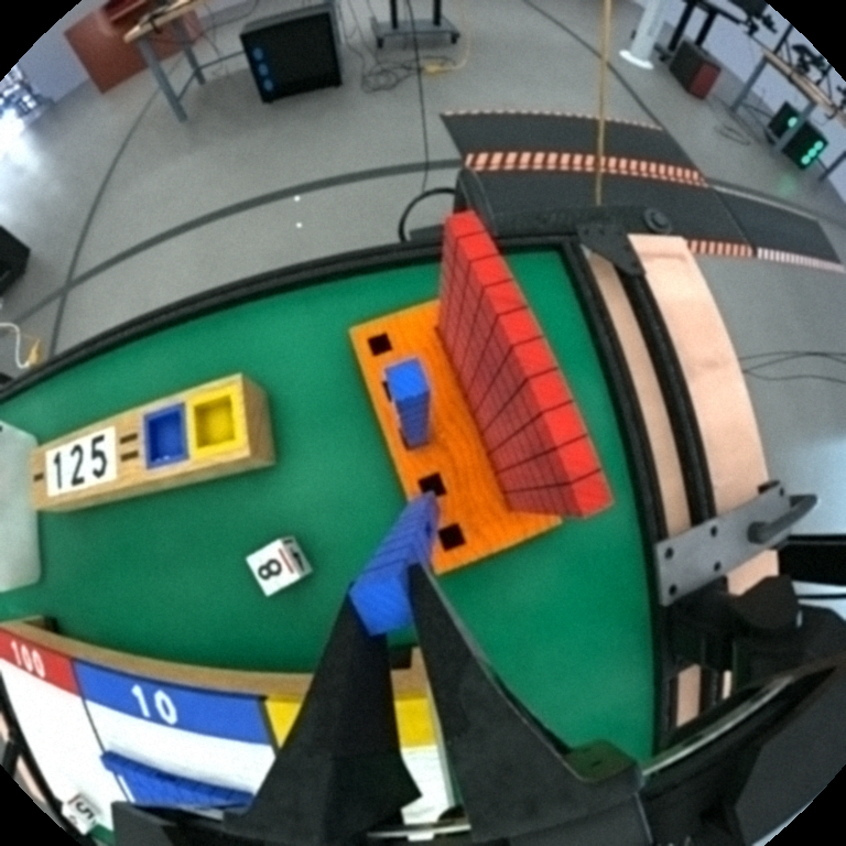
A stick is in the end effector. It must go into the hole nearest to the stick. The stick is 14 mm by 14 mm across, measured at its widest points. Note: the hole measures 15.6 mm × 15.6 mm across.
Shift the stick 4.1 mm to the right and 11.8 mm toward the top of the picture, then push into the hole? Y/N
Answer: No. Swing the stick's tail end 5° to the right and 11° toward the top of the picture, pivoting on its lower end. Then make that move, and slide it straight in.
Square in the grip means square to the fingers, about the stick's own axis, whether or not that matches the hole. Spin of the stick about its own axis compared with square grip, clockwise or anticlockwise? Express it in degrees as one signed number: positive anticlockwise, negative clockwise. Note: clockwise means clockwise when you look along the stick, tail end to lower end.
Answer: 1
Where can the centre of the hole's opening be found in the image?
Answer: (432, 486)
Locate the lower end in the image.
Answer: (426, 504)
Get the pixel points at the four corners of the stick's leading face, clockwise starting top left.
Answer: (411, 498), (432, 490), (441, 511), (420, 518)
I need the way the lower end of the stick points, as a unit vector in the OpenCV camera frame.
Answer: [0.09, 0.02, 1.00]
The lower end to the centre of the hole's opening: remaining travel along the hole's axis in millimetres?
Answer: Can't tell exactly from nearly end-on: roughly 6 to 32 mm. A side view would settle it.
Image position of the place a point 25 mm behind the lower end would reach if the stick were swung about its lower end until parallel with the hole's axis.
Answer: (426, 505)
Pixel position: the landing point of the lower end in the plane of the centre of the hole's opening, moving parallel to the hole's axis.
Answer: (426, 504)
